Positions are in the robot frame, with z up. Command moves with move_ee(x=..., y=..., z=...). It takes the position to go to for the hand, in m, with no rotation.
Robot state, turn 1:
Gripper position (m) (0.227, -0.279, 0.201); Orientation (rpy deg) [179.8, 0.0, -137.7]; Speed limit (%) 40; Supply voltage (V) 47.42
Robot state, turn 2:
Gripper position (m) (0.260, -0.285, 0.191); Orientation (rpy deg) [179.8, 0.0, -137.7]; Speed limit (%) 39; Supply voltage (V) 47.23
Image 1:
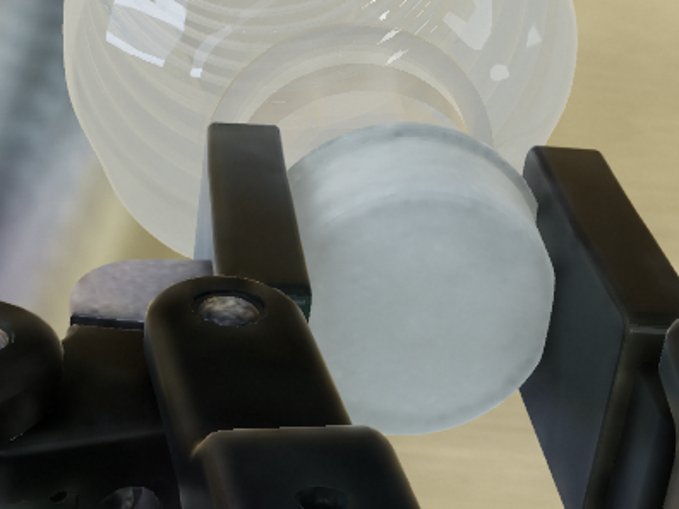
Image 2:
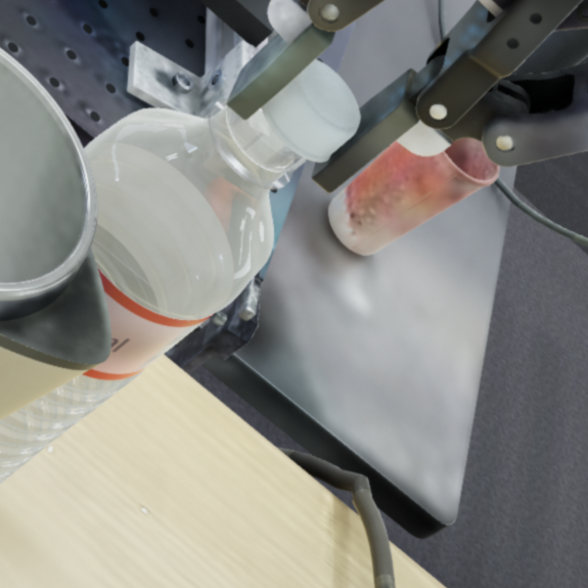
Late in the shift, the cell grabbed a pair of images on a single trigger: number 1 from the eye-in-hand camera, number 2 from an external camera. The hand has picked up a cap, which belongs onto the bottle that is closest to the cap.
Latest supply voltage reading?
47.23 V
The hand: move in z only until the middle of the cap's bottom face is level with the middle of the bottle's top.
move_ee(x=0.260, y=-0.285, z=0.185)
